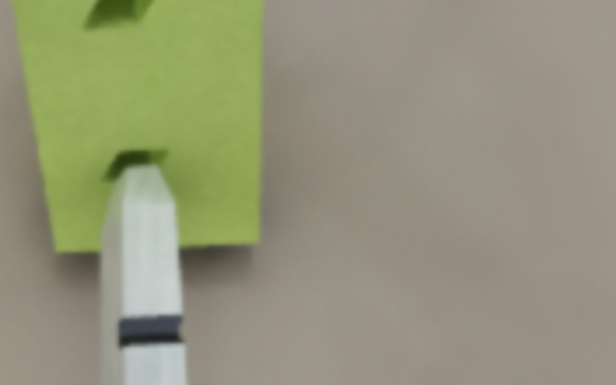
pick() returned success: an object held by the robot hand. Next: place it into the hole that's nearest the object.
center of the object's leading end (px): (136, 172)
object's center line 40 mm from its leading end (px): (141, 338)
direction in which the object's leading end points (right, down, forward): [0.01, -0.68, 0.74]
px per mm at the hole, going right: 4.7
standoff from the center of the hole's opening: 5.7 mm
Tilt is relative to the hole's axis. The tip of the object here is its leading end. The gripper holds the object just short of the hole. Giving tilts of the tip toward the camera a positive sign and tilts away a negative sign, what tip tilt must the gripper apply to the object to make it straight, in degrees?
-3.0°
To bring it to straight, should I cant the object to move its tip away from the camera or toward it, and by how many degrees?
Tip away from the camera, 3.0°
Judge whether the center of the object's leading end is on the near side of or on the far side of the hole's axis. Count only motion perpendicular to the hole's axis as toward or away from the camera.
near side
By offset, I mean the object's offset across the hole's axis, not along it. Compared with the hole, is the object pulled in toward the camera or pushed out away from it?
Pulled in
